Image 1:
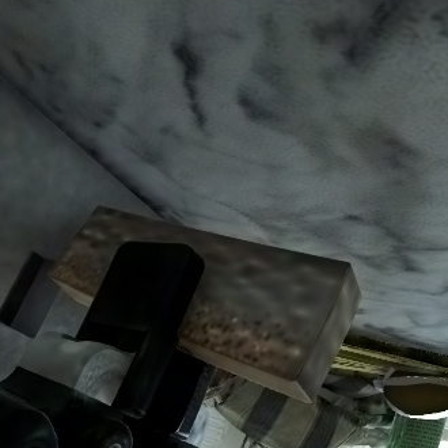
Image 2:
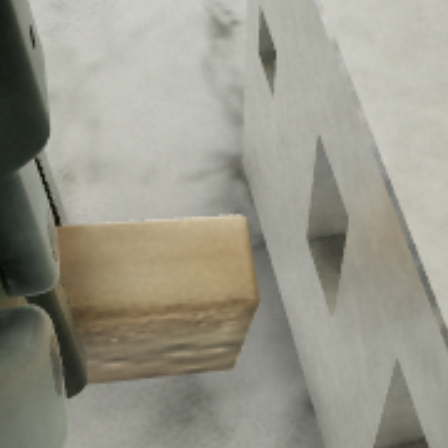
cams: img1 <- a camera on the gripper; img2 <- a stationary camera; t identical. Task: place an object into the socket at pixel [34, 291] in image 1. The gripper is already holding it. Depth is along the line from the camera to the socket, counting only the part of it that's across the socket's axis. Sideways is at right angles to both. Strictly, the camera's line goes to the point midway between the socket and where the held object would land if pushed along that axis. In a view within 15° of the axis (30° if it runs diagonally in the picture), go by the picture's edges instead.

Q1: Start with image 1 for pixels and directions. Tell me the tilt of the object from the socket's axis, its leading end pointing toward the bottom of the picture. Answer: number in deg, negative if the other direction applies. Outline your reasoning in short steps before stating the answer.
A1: Leading end at x=86, y=252
50 mm back along its center line: x=229, y=303
If it were straight, that would be at x=234, y=274
The difference has a component of 29.3 px toward the bottom of the picture
At about 4.66 px/mm, that's 29.3 / 4.66 = 6.3 mm
Its tail end leans asin(6.3 / 50) = 7° that way, so its leading end points toward the top of the picture
Answer: -7
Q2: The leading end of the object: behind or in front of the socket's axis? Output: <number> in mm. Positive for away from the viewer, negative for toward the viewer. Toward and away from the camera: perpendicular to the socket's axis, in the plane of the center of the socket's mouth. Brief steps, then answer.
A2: Image 1: leading end at x=86, y=252, socket at x=34, y=291
Image 2: leading end at x=241, y=294, socket at x=325, y=229
Let g be the gap along the axis, d the offset away from image 1's camera, and s the offset downward in image 1
s ≈ -14.5 mm
In image 1 it looks 10.2 mm out along the axis: 0.57 g + 0.82 d + 0.07 s = 10.2
In image 2 it looks 14.3 mm out along the axis: 0.98 g + 0.16 d - 0.14 s = 14.3
Solving: g = 11.6 mm, d = 5.6 mm
Answer: 5.6
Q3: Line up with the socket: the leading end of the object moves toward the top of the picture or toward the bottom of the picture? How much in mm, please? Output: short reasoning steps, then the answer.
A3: Leading end at x=86, y=252, socket at x=34, y=291
Gap along the axis ≈ 11.6 mm
Pushed straight in, it lands at x=62, y=248
Its miss has a component of 48.6 px toward the top of the picture
Scale that way ≈ 3.34 px/mm
Offset = 48.6 / 3.34 = 14.6 mm
Answer: down, 14.6 mm
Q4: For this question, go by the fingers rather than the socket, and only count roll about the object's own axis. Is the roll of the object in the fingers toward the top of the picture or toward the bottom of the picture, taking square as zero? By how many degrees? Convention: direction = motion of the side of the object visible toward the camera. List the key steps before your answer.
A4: Across its leading end, its midline runs from x=60, y=287 to x=111, y=218
Square in the fingers, that would run from x=62, y=288 to x=109, y=217
So it's rolled about 4° toward the top of the picture
Answer: up, 4°
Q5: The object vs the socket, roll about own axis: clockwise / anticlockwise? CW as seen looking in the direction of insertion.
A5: clockwise
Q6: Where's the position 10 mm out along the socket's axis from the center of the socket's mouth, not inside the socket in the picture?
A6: x=54, y=297
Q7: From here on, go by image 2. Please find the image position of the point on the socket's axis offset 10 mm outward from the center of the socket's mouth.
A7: x=256, y=242
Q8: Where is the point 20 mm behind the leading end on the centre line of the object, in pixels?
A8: x=104, y=306
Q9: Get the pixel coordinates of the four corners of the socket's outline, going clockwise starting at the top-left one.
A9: x=318, y=130, x=349, y=218, x=332, y=322, x=306, y=238
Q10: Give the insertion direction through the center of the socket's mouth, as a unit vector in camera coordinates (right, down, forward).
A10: [0.94, -0.16, 0.29]
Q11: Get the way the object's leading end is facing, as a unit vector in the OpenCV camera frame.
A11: [0.94, -0.04, 0.35]
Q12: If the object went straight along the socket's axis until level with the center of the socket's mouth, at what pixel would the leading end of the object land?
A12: x=315, y=280
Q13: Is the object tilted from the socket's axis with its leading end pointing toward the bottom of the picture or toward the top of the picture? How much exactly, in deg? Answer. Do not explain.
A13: down, 6°
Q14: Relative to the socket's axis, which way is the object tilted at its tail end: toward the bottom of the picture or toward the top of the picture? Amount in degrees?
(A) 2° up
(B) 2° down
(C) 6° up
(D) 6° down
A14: C
